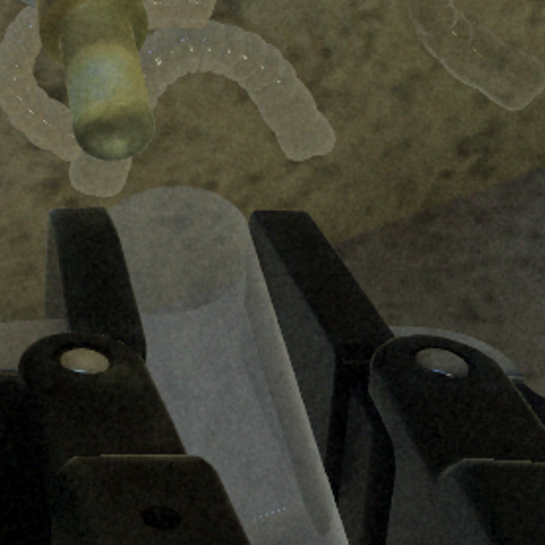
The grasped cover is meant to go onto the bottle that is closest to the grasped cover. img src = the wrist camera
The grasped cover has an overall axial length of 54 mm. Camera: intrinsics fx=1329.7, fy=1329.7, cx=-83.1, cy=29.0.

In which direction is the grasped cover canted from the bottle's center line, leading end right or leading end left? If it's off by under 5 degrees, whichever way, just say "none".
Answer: none

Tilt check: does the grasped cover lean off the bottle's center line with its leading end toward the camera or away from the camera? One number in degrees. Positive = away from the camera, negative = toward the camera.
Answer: 2.0

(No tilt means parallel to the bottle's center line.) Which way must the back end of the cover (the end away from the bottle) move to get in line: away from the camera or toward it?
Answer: Away from the camera

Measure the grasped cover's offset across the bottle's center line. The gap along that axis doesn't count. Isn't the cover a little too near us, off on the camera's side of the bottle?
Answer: Yes

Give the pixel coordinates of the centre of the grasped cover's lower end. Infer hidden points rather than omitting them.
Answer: x=168, y=252

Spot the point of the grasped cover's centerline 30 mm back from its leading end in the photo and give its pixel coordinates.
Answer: x=211, y=431

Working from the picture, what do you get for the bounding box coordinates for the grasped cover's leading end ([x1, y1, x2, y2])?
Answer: [84, 186, 252, 314]

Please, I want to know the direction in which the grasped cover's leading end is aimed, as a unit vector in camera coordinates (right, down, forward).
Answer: [0.01, -0.50, 0.87]

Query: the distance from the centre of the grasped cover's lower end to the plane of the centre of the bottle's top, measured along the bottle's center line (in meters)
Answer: 0.0314 m

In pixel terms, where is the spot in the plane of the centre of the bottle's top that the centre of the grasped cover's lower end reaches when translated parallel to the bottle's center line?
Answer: x=136, y=108
